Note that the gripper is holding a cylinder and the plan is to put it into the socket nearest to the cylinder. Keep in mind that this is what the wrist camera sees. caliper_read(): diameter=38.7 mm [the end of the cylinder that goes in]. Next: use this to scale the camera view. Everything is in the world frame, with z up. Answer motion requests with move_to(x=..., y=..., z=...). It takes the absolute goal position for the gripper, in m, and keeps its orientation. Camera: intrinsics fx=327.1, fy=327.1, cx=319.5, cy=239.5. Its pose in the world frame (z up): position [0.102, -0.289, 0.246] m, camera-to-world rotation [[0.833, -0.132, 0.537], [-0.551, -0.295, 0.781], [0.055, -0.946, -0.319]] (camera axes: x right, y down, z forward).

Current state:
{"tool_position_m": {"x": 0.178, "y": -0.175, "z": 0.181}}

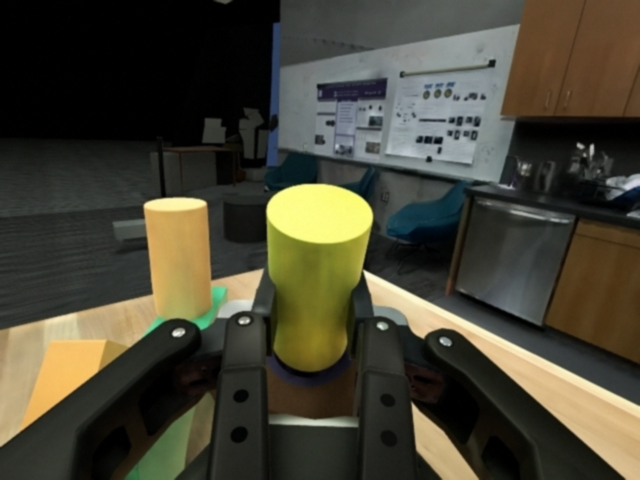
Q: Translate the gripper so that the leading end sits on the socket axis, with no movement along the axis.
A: move_to(x=0.179, y=-0.173, z=0.182)
